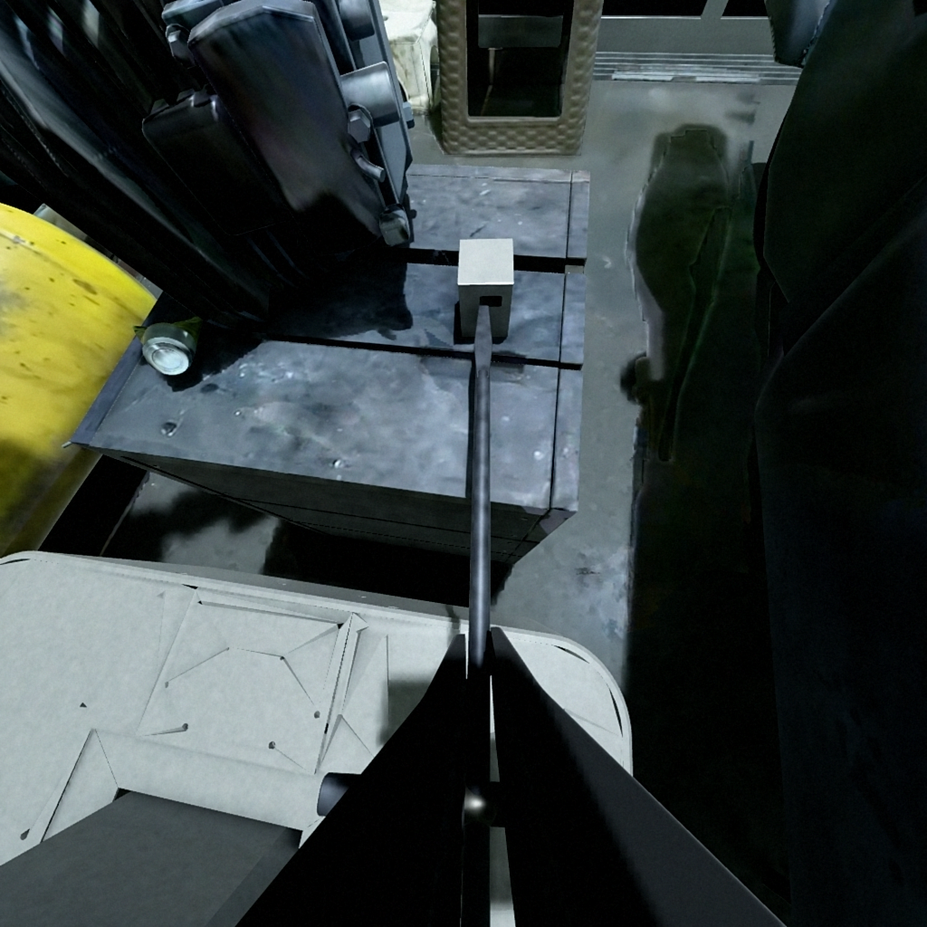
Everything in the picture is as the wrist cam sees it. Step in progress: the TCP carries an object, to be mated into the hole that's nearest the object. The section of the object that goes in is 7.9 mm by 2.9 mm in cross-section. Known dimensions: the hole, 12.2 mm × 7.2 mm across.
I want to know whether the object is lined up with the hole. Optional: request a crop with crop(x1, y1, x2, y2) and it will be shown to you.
crop(450, 260, 550, 360)
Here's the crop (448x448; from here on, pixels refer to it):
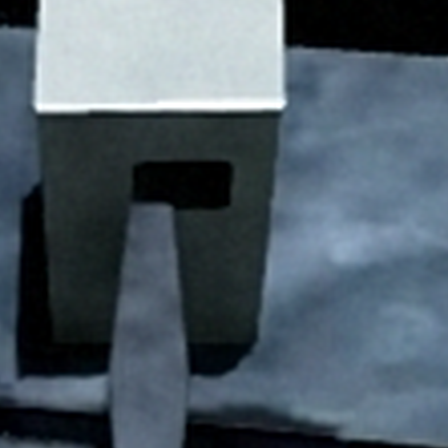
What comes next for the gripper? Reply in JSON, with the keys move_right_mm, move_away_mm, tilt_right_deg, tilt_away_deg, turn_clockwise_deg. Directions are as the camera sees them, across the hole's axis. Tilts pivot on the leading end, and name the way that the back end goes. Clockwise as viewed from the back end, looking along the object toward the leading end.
{"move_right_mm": 3.7, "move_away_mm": 0.0, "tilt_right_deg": 0, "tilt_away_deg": 7, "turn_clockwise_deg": -1}
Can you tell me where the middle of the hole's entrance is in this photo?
(181,185)
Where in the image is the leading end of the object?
(150,206)
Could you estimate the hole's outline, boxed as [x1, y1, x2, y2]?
[130, 160, 234, 210]
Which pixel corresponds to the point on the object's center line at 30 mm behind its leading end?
(148,387)
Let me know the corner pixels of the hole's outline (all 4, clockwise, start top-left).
(130,161), (234,160), (230,208), (130,210)
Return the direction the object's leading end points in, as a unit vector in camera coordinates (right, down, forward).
[0.04, -0.88, 0.46]
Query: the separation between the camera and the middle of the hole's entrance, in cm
20.0 cm
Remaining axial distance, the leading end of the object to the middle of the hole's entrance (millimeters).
3.3 mm
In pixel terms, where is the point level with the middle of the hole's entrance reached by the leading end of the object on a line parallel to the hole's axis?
(150,185)
